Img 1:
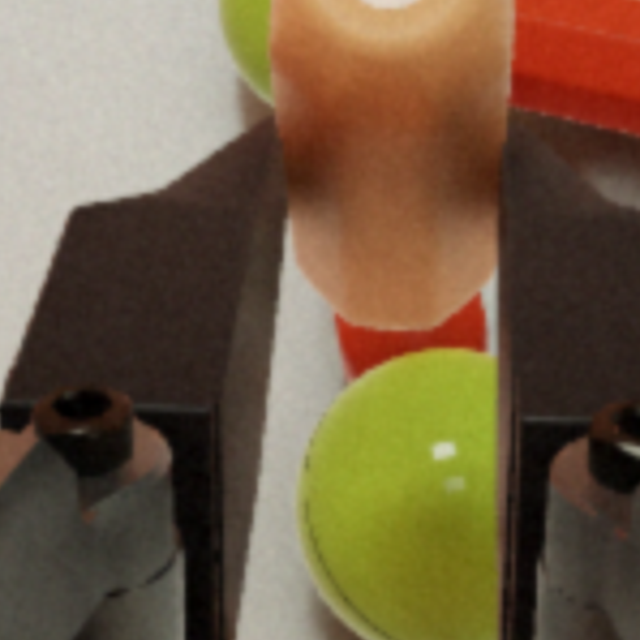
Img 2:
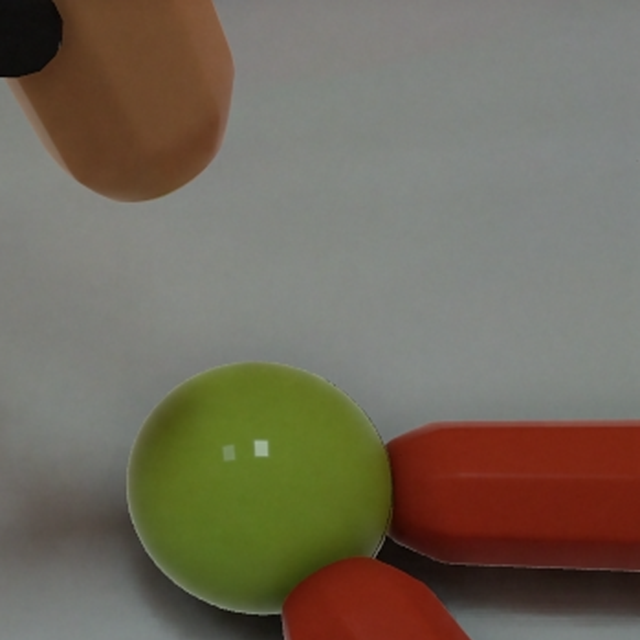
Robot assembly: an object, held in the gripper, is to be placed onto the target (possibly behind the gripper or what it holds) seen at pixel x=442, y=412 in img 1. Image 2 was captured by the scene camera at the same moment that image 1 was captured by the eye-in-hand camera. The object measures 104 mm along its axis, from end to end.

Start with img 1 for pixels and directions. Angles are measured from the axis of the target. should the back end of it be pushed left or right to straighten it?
left
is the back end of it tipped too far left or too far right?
right
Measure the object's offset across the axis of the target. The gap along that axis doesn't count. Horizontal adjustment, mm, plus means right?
3.9 mm
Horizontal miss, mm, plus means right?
-3.9 mm
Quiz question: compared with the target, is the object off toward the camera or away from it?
Toward it
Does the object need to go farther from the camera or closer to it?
Farther from the camera, by 2.0 mm.
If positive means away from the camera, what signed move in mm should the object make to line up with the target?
+2.0 mm
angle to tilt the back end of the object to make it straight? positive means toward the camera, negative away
-16.6°
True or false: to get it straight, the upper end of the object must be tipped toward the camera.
False
